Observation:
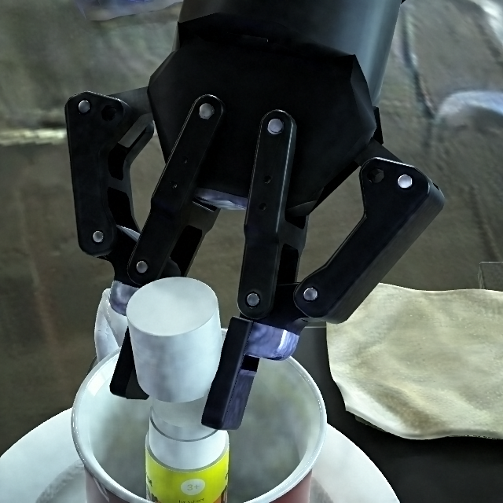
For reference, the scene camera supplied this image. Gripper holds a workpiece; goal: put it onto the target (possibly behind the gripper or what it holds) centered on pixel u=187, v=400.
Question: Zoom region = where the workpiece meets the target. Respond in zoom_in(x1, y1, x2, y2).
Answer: zoom_in(30, 260, 230, 460)
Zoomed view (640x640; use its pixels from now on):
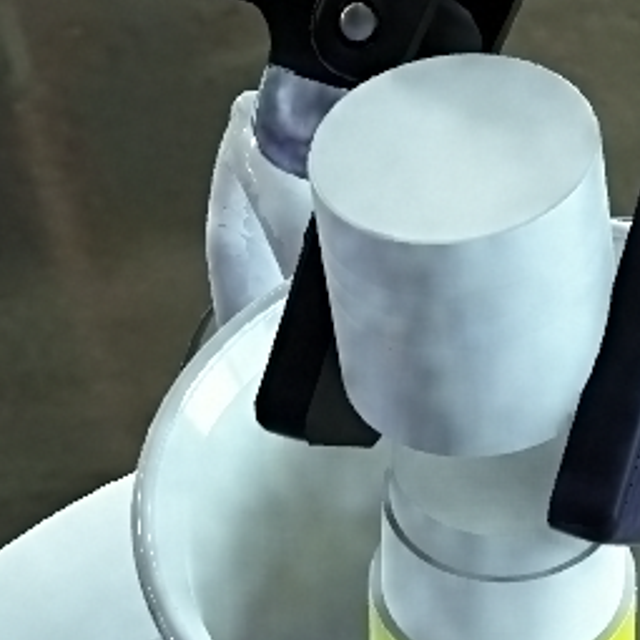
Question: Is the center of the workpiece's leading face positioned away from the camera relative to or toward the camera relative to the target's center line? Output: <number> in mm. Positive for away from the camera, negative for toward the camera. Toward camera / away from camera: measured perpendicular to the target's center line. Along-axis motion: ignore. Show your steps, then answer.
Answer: Lower end at x=483, y=356, target at x=504, y=449
Gap along the axis ≈ 12.0 mm
Pushed straight on, it lands at x=483, y=435
Its miss has a component of 13.7 px away from the camera
Scale that way ≈ 6.69 px/mm
Offset = 13.7 / 6.69 = 2.0 mm
Final answer: +2.0
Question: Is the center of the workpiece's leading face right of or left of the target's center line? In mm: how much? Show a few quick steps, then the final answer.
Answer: Lower end at x=483, y=356, target at x=504, y=449
Gap along the axis ≈ 12.0 mm
Pushed straight on, it lands at x=483, y=435
Its miss has a component of 20.9 px left
Scale that way ≈ 9.2 px/mm
Offset = 20.9 / 9.2 = 2.3 mm
Final answer: left, 2.3 mm
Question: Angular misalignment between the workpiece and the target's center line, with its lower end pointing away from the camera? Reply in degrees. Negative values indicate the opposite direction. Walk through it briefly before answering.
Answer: If it were straight, the workpiece would be seen about 45° from end-on
It's seen about 47° from end-on
Its upper end leans 47 - 45 = 2° away from the camera, so its lower end points toward the camera
Final answer: -2
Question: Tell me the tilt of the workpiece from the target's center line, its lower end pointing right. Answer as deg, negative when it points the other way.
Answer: +6
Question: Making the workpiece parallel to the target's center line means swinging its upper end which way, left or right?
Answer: right
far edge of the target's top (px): x=504, y=368
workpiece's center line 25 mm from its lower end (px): x=458, y=180
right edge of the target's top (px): x=618, y=449
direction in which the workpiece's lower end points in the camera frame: [0.07, 0.79, 0.61]
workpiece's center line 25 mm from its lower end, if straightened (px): x=484, y=183
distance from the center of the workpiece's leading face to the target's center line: 3.1 mm
